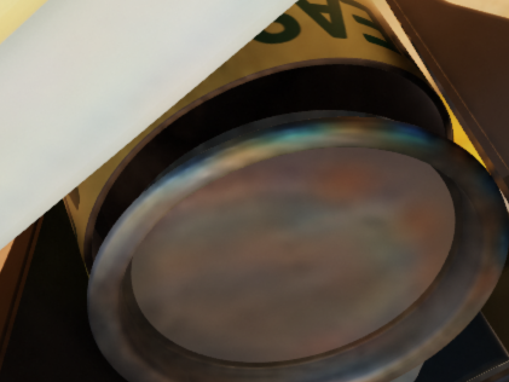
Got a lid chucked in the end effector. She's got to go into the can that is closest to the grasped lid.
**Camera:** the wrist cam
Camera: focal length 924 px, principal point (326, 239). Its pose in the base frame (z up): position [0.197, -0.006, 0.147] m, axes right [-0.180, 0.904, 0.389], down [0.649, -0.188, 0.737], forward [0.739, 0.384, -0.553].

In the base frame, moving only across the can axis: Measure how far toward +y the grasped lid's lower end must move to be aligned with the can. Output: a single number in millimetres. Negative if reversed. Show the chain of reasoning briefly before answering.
Move to the right ≈ 0.5 mm, along [-0.42, 0.91, 0.00]
Move further from the camera ≈ -1.6 mm, along [0.91, 0.42, 0.00]
y: 0.5 × 0.91 + -1.6 × 0.42 = -0.2 mm
Final answer: -0.2
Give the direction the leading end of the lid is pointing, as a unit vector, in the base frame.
[0.08, 0.17, -0.98]
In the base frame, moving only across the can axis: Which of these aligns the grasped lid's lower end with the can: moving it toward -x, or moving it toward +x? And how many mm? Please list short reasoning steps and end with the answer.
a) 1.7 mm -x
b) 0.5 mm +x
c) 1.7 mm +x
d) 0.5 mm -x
Move to the right ≈ 0.5 mm, along [-0.42, 0.91, 0.00]
Move further from the camera ≈ -1.6 mm, along [0.91, 0.42, 0.00]
x: 0.5 × -0.42 + -1.6 × 0.91 = -1.7 mm
Final answer: a
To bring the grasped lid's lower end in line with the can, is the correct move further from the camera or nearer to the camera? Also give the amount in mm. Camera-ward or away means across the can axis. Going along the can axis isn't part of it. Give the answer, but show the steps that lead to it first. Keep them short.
Leading end at (295, 252), can at (279, 213)
Gap along the axis ≈ 7.3 mm
Pushed straight in, it lands at (279, 220)
Its miss has a component of 5.7 px further from the camera
Scale that way ≈ 3.53 px/mm
Offset = 5.7 / 3.53 = 1.6 mm
Final answer: 1.6 mm nearer
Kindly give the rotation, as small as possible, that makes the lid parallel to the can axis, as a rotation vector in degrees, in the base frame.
[-10, 4, 0]
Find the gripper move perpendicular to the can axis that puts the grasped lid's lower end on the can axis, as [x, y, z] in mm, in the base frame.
[-1.7, -0.3, 0.0]
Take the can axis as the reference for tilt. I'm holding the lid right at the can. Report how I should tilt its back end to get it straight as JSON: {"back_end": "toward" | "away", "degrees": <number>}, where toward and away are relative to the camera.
{"back_end": "away", "degrees": 8}
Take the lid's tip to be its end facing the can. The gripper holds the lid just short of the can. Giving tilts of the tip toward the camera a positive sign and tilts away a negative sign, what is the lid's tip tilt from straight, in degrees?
-8°
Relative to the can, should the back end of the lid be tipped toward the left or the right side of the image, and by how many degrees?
Toward the right side, 7 degrees
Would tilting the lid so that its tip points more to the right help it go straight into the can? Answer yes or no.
no
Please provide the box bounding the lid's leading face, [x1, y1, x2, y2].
[112, 108, 466, 363]
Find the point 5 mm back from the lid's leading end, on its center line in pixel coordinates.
(302, 275)
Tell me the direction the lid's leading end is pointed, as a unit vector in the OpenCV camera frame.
[-0.24, -0.71, 0.67]
